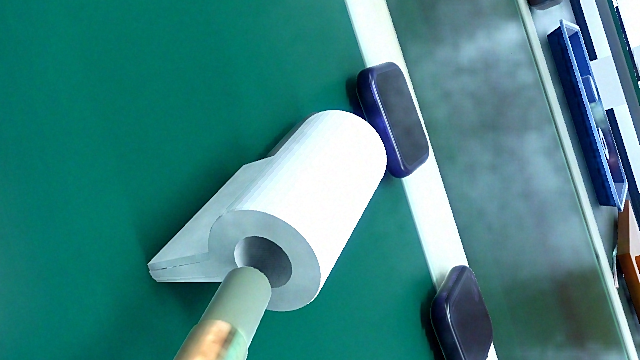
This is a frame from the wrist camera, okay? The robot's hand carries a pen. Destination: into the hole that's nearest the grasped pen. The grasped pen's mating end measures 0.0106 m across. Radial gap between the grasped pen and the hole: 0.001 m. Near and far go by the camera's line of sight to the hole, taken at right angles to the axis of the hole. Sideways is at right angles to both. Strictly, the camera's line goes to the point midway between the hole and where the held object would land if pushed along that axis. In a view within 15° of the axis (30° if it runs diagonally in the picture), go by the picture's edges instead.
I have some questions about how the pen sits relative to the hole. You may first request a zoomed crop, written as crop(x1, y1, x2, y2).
crop(140, 180, 320, 360)
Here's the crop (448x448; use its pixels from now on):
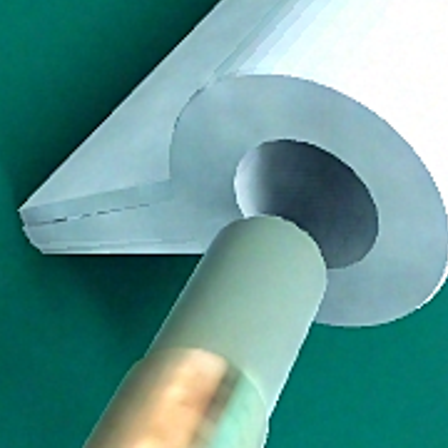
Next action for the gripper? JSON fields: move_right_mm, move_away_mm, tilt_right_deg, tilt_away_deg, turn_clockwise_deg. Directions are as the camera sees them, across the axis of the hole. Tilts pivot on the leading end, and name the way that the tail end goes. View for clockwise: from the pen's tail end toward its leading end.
{"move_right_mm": -0.3, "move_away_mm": -3.5, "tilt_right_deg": -5, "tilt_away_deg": 9, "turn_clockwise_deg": 0}
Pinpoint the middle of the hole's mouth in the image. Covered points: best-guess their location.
(305, 205)
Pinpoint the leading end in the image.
(272, 259)
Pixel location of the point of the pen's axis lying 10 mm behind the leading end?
(232, 337)
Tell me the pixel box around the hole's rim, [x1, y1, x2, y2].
[234, 138, 378, 269]
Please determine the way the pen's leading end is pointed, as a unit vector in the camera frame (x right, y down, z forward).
[0.19, -0.42, 0.89]
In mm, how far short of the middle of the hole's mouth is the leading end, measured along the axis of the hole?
3.5 mm
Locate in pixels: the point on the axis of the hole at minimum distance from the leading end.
(286, 232)
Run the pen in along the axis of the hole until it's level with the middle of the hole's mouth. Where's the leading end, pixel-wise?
(291, 232)
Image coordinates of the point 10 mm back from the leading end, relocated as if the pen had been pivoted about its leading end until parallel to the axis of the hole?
(213, 343)
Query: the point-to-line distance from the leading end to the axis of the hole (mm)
3.5
